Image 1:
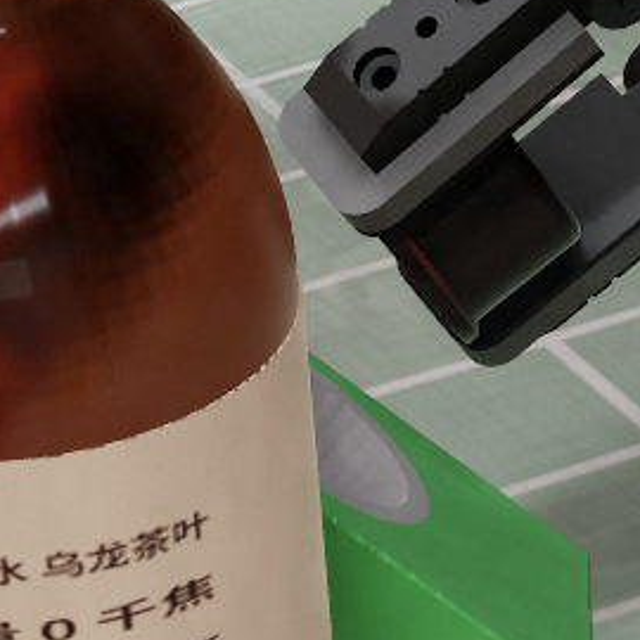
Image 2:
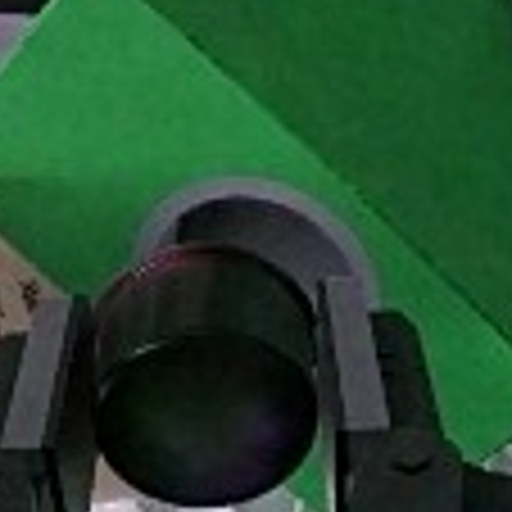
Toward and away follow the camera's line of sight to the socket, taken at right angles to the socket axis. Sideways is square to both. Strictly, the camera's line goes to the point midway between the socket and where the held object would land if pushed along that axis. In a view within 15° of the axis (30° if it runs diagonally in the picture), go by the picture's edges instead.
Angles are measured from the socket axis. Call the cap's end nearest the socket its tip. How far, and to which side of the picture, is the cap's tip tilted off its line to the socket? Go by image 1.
12° to the left
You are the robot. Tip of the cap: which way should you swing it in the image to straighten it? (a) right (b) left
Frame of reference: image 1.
a
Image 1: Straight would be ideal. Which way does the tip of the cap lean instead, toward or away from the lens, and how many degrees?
Toward the lens, 14°
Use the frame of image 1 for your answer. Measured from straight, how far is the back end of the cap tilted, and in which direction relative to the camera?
14°, away from the camera
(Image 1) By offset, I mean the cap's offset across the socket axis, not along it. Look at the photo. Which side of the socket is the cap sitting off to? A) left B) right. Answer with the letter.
A
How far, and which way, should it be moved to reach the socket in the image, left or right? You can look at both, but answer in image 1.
5.2 mm right
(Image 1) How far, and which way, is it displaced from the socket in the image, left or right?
5.2 mm left
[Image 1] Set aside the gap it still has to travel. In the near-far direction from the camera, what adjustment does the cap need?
Move it nearer the camera.
